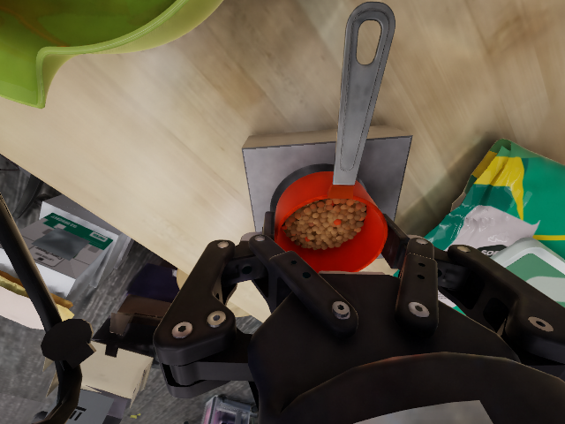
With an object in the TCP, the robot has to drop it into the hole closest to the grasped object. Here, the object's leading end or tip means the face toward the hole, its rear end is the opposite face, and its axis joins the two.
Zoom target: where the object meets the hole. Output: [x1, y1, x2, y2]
[200, 100, 410, 310]
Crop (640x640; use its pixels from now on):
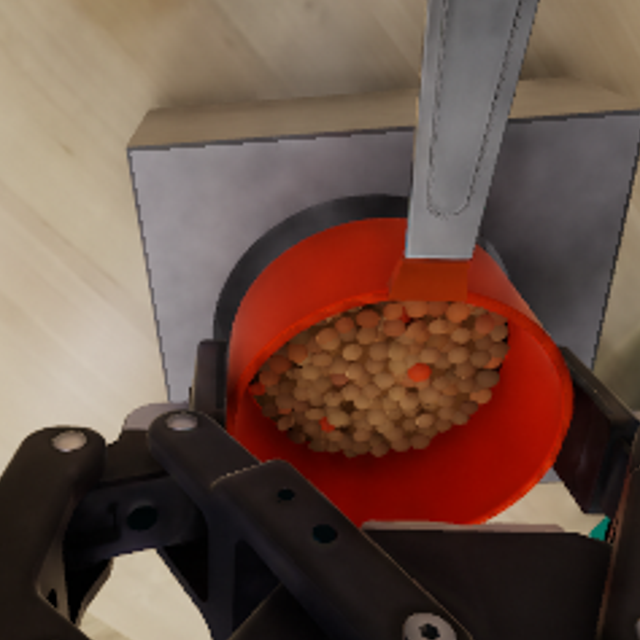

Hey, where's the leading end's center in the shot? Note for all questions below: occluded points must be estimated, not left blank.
(372, 347)

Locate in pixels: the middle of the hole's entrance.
(362, 338)

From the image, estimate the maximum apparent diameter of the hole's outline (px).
306 px

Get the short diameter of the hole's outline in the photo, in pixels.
256 px

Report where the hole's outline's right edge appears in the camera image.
(514, 297)

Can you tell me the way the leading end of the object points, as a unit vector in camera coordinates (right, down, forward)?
[-0.01, -0.57, 0.82]

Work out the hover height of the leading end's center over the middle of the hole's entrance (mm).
6.2 mm

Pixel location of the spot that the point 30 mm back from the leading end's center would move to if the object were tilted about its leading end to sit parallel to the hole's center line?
(393, 418)

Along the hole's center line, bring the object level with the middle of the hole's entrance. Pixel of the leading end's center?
(368, 334)

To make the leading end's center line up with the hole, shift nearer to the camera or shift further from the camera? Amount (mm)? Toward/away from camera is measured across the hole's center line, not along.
Further, 0.7 mm

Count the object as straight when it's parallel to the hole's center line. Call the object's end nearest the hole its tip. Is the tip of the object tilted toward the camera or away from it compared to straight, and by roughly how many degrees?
Toward the camera, 3.9°

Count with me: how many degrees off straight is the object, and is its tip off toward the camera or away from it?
3.9 degrees, toward the camera.

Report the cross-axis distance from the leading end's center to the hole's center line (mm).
1.9 mm
